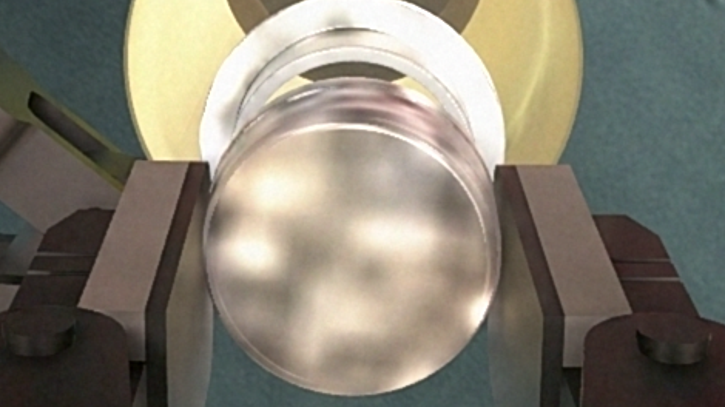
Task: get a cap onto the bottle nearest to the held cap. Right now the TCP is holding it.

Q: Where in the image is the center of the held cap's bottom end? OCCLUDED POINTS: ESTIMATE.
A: [351, 217]
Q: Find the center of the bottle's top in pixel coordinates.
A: [352, 169]
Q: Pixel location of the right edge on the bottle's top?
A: [479, 170]
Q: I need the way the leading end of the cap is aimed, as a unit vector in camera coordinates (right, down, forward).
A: [0.03, -0.21, 0.98]
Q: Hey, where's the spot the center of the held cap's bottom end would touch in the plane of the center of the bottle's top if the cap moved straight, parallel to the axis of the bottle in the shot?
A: [351, 207]
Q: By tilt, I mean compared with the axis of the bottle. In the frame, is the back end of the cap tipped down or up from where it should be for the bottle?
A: down
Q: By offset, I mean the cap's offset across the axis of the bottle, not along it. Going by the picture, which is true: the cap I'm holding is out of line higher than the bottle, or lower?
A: lower
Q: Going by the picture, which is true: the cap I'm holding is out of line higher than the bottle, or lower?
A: lower
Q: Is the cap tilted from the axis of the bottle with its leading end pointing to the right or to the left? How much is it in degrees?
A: right, 1 deg
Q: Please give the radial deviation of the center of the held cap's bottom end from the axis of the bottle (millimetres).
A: 3.8 mm
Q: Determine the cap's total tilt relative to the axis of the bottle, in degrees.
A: 2 deg
